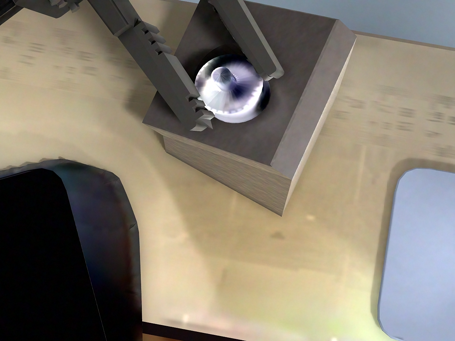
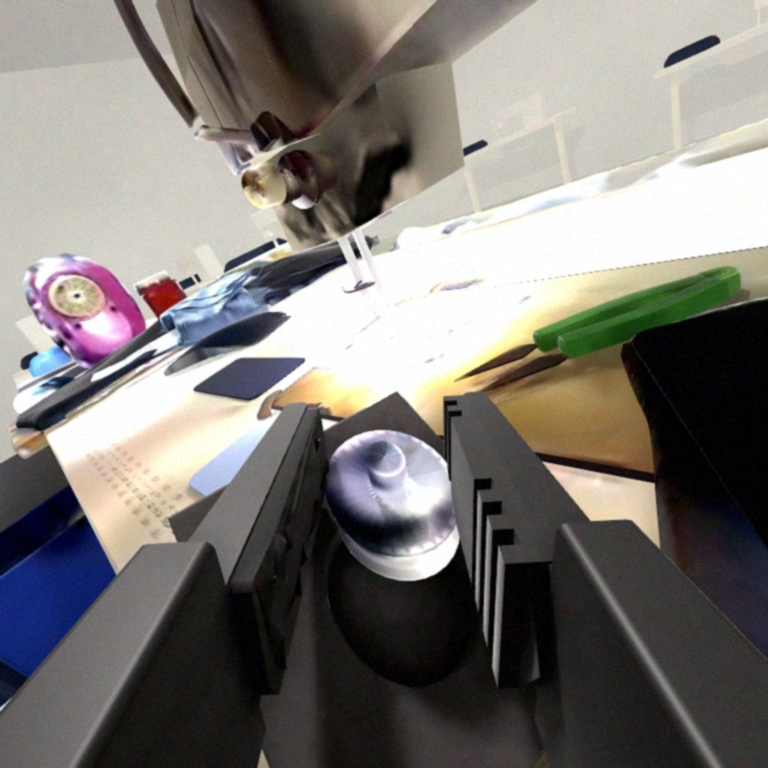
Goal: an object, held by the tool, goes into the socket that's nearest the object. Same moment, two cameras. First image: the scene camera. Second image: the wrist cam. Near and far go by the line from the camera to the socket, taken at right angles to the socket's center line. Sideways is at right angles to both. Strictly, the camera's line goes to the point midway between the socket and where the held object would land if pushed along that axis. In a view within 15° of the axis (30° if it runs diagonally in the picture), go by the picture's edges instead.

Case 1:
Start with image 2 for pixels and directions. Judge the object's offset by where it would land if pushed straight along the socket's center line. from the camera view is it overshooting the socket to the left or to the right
to the left
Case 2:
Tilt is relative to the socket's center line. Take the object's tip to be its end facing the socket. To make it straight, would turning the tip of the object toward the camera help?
No
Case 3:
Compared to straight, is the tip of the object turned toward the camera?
Yes
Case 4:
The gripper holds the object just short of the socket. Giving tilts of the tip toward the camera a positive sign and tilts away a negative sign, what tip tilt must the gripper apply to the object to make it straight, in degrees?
-4°
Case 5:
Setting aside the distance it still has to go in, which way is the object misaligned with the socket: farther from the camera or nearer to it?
Farther
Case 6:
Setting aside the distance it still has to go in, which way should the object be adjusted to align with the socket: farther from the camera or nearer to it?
Nearer
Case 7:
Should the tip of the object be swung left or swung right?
It should be swung left.
